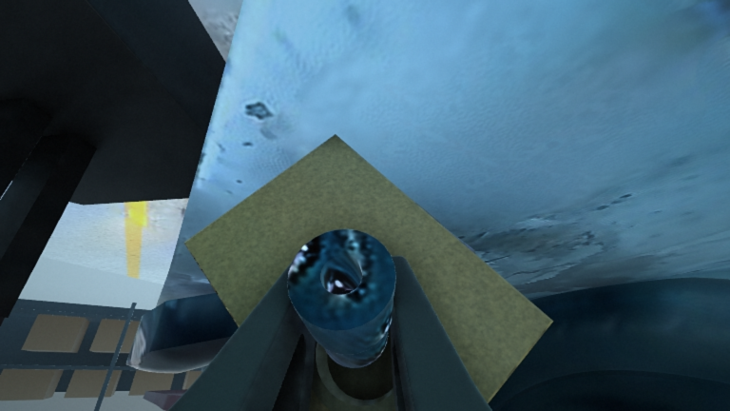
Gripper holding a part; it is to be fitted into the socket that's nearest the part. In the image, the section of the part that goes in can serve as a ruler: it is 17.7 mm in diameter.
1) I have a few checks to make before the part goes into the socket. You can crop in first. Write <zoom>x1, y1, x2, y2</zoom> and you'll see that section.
<zoom>280, 211, 480, 411</zoom>
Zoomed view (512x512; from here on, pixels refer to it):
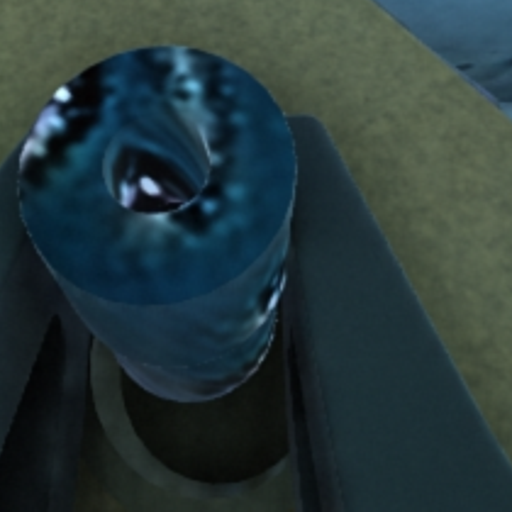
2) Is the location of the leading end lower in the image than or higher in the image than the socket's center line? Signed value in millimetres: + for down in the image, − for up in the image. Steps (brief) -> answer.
Leading end at (191,309), socket at (208,358)
Gap along the axis ≈ 1.4 mm
Pushed straight in, it lands at (193,311)
Its miss has a component of 47.4 px up in the image
Scale that way ≈ 11.23 px/mm
Offset = 47.4 / 11.23 = 4.2 mm
So: -4.2
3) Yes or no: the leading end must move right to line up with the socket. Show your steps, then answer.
Leading end at (191,309), socket at (208,358)
Gap along the axis ≈ 1.4 mm
Pushed straight in, it lands at (193,311)
Its miss has a component of 15.3 px left
Scale that way ≈ 10.28 px/mm
Offset = 15.3 / 10.28 = 1.5 mm
So: Yes
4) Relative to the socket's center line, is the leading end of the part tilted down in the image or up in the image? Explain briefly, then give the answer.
Leading end at (191,309)
30 mm back along its center line: (160,177)
If it were straight, that would be at (148,255)
The difference has a component of 79.7 px up in the image
At about 15.63 px/mm, that's 79.7 / 15.63 = 5.1 mm
Its tail end leans asin(5.1 / 30) = 10° that way, so its leading end points down in the image
So: Down
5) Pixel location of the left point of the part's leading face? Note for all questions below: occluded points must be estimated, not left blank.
(107,309)
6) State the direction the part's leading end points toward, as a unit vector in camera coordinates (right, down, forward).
[0.05, 0.62, 0.79]
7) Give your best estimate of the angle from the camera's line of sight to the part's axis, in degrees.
16°
